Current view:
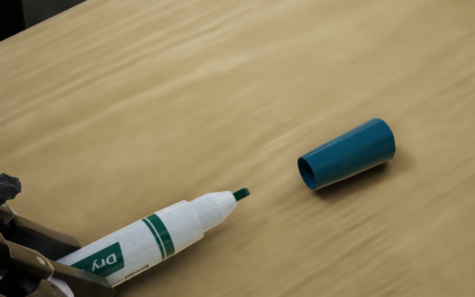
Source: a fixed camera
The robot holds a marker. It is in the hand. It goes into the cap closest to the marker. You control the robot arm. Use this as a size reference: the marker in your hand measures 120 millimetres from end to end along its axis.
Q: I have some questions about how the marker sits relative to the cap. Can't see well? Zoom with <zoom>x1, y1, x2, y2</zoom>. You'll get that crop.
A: <zoom>140, 70, 340, 270</zoom>
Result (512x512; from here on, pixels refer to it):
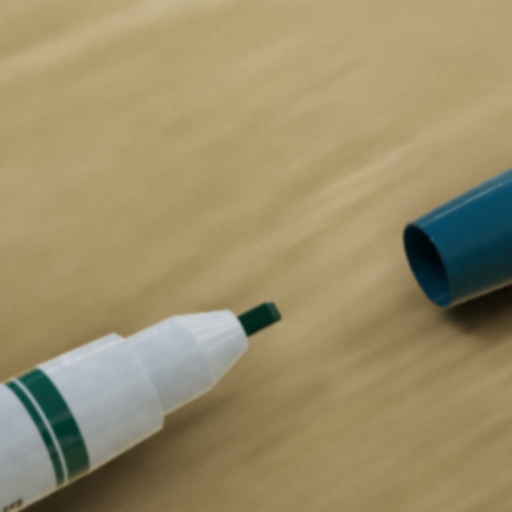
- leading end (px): (279, 307)
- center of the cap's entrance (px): (427, 265)
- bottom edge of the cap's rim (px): (445, 305)
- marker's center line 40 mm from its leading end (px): (42, 429)
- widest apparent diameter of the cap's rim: 88 px
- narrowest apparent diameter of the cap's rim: 31 px
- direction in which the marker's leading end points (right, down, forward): [0.85, -0.43, 0.29]
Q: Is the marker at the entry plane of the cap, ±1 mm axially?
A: no
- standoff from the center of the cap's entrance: 24.8 mm
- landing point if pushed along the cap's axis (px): (423, 241)
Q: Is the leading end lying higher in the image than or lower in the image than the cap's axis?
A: higher
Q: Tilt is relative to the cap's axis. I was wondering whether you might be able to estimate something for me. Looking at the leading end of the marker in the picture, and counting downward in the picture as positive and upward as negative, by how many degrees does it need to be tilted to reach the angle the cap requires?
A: +2°
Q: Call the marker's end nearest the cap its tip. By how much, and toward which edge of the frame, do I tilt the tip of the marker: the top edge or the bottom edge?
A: 2° toward the bottom edge
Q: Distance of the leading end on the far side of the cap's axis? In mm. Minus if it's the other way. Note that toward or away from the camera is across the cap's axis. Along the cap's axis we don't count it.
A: -2.9
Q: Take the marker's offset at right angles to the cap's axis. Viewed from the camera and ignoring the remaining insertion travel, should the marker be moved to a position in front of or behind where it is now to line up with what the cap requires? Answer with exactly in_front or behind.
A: behind
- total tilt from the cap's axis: 3°
